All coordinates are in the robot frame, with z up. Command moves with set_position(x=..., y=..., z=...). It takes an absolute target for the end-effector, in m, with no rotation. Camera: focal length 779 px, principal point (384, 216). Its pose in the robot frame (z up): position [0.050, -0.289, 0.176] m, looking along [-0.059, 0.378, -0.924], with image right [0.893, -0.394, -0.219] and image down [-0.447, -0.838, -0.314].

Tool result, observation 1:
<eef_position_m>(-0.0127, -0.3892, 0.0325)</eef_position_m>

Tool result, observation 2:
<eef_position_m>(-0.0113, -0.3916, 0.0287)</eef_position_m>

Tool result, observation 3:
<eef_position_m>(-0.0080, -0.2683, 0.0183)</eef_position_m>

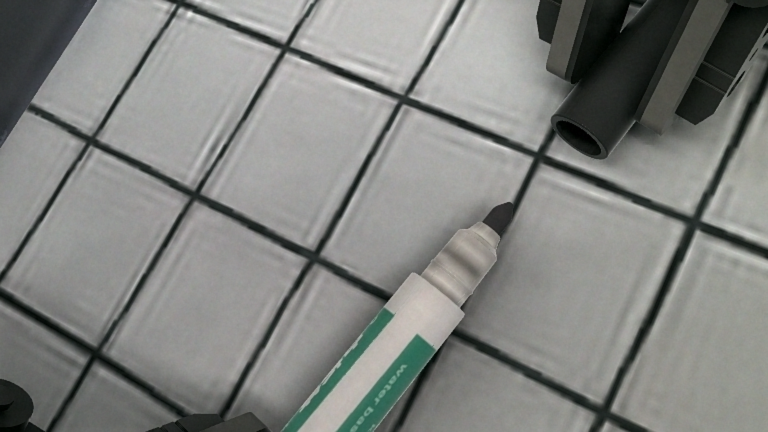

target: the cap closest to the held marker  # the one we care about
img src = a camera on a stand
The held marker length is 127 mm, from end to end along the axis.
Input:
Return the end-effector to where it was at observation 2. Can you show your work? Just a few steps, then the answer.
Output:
Now at (-0.0080, -0.2683, 0.0183)
Move by (-0.0033, -0.1233, 0.0104)
x: -0.0080 - 0.0033 = -0.0113
y: -0.2683 - 0.1233 = -0.3916
z: 0.0183 + 0.0104 = 0.0287
Answer: set_position(x=-0.0113, y=-0.3916, z=0.0287)
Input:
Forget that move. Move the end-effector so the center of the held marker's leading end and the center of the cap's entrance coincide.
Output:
set_position(x=0.0126, y=-0.2606, z=0.0161)
